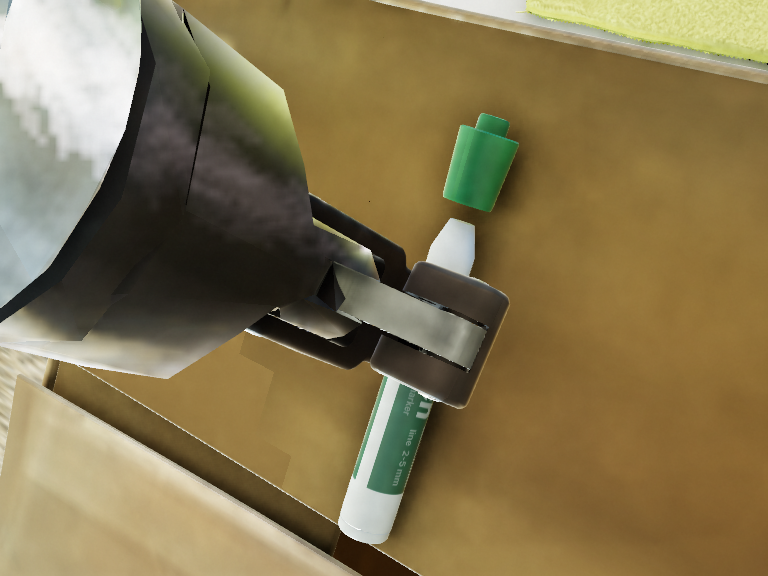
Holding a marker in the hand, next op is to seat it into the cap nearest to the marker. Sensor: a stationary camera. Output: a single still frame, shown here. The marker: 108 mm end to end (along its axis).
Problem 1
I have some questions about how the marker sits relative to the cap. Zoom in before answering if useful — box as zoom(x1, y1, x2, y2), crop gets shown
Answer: zoom(410, 170, 520, 280)
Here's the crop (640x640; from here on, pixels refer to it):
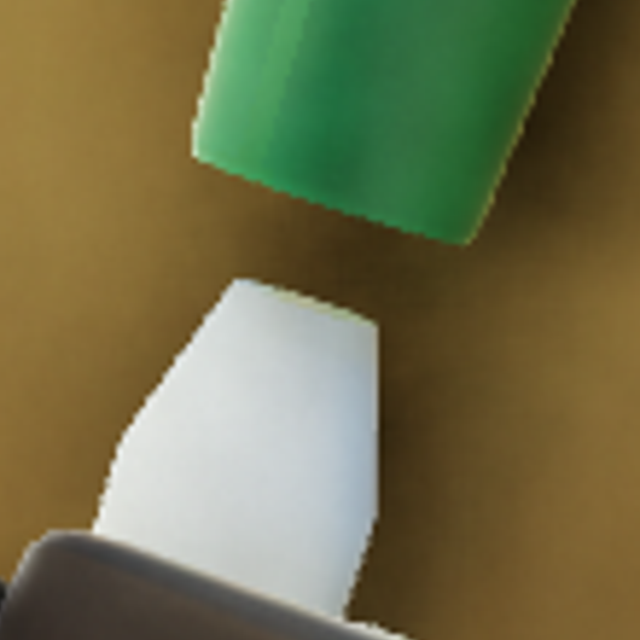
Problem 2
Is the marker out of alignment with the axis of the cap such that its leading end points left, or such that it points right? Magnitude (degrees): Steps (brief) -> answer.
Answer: Leading end at [305, 302]
10 mm back along its center line: [249, 477]
If it were straight, that would be at [247, 477]
The difference has a component of 1.7 px right
At about 18.41 px/mm, that's 1.7 / 18.41 = 0.1 mm
Its back end leans asin(0.1 / 10) = 1° that way, so its leading end points left
Answer: left, 1 degree
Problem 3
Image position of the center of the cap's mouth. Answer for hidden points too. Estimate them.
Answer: [329, 199]
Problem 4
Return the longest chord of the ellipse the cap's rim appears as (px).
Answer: 268 px
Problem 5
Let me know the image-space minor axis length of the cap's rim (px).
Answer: 14 px
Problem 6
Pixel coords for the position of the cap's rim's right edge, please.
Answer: [459, 241]
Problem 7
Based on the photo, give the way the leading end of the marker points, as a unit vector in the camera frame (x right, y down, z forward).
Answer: [0.30, -0.94, -0.16]
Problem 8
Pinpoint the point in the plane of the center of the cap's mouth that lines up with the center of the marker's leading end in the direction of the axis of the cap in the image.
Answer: [339, 202]
